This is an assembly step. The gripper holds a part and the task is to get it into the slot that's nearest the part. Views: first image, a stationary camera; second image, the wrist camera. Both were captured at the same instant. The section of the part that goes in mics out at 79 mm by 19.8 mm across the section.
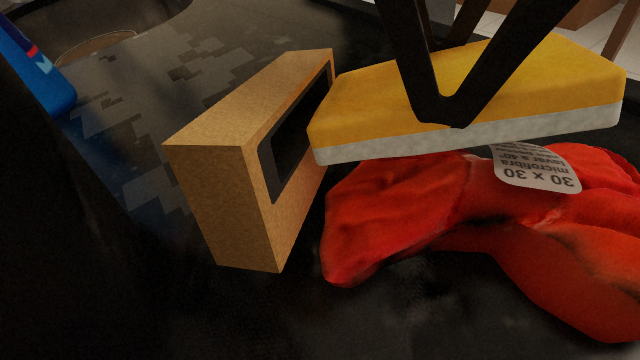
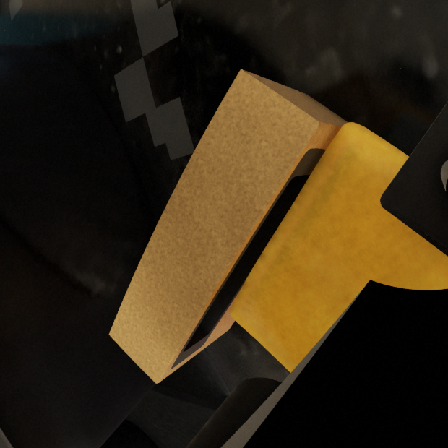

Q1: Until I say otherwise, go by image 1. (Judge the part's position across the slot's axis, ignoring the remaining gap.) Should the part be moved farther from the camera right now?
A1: No

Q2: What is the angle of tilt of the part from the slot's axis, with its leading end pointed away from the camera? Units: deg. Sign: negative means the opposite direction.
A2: +2

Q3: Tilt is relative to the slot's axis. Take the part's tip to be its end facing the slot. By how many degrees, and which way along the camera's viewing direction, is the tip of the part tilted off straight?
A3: 2° away from the camera

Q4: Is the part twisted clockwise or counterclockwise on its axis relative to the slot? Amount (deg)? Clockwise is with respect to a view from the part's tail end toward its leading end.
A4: 1 deg clockwise

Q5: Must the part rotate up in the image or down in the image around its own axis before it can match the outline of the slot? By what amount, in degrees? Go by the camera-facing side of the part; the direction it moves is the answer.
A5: 1 deg down

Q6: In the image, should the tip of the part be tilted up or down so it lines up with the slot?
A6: up

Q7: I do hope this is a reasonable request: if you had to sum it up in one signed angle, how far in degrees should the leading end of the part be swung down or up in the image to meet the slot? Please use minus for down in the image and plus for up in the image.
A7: +10°

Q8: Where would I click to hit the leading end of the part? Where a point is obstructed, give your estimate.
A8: (328, 114)

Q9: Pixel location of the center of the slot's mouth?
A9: (307, 117)

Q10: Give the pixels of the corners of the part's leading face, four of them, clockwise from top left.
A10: (336, 74), (344, 104), (316, 168), (302, 128)

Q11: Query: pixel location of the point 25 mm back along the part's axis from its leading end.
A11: (376, 104)

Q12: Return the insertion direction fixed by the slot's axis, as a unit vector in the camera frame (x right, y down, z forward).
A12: [-0.96, -0.04, 0.28]

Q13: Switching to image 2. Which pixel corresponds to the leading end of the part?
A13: (292, 222)

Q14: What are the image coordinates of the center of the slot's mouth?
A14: (242, 270)

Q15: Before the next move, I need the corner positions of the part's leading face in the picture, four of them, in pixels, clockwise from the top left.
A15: (342, 118), (363, 129), (254, 299), (224, 310)

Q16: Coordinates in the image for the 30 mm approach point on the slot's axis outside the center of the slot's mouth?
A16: (311, 327)

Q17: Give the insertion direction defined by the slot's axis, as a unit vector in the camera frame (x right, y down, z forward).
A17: [-0.78, -0.60, 0.19]

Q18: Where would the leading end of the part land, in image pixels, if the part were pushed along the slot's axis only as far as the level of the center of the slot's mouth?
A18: (284, 216)

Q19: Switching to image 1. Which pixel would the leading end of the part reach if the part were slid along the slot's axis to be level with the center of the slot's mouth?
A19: (322, 114)
